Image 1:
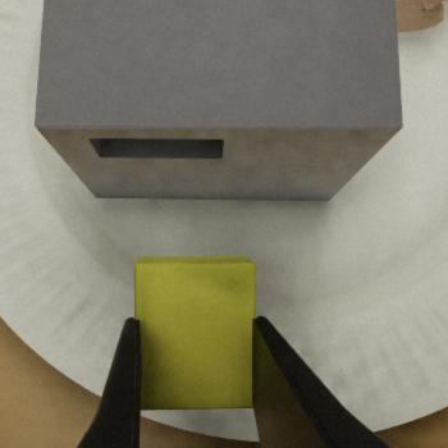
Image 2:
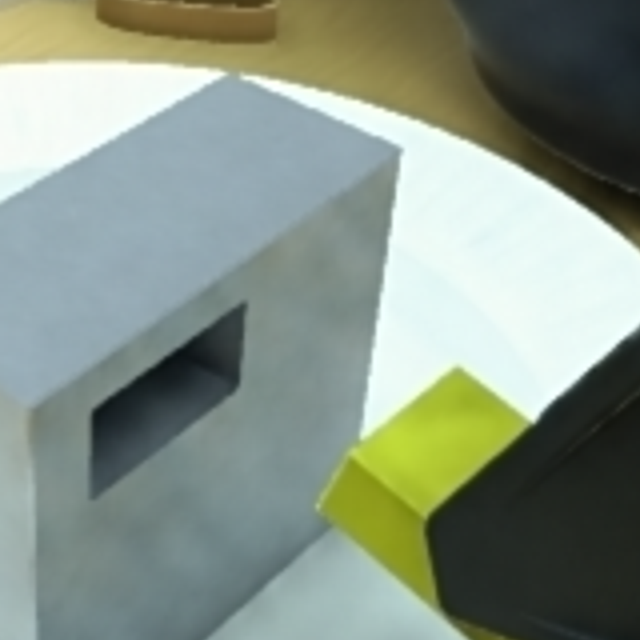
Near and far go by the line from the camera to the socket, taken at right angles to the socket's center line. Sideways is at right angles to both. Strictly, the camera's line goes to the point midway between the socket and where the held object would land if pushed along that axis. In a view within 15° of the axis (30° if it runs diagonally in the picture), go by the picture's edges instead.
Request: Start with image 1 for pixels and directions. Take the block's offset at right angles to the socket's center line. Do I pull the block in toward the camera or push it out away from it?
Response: Push it out away from the camera, 6.8 mm.
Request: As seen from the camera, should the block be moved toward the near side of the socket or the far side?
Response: far
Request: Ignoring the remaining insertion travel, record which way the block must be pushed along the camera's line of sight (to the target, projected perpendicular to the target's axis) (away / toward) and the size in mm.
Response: Away, 6.8 mm
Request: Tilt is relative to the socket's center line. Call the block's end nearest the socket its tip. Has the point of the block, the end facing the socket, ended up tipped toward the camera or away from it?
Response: Toward the camera
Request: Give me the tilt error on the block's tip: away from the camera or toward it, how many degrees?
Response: Toward the camera, 14°
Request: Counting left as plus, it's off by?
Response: -8.8 mm
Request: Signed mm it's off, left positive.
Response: -8.8 mm
